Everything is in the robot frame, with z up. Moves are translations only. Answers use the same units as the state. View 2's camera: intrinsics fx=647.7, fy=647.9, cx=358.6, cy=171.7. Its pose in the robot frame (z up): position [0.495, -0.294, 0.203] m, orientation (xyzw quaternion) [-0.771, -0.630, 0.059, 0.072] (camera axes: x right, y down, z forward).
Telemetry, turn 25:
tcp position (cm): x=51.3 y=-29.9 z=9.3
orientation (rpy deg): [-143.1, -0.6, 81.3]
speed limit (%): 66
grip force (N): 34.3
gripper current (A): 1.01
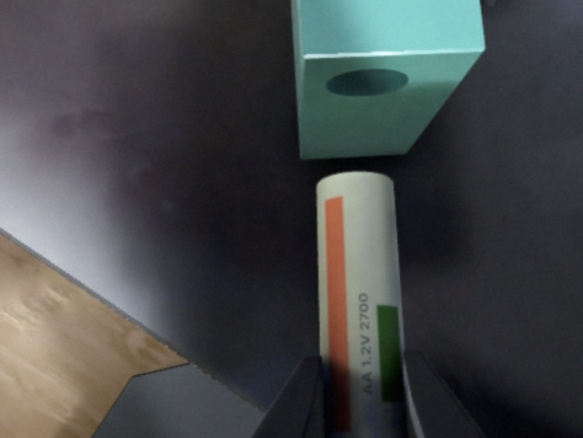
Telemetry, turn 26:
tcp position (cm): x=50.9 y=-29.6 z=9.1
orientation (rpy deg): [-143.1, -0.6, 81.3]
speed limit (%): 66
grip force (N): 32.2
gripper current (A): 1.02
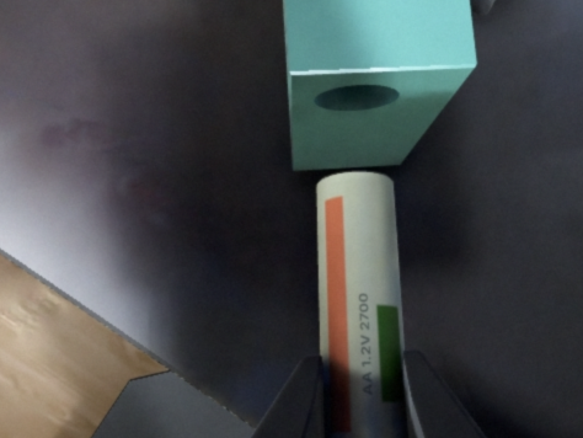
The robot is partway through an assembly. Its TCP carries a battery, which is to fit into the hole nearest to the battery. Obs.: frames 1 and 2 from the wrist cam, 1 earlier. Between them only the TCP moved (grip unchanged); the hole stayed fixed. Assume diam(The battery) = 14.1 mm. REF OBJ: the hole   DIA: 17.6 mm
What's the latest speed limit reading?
66%
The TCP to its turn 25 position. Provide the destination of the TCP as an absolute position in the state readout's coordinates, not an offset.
x=51.3 y=-29.9 z=9.3
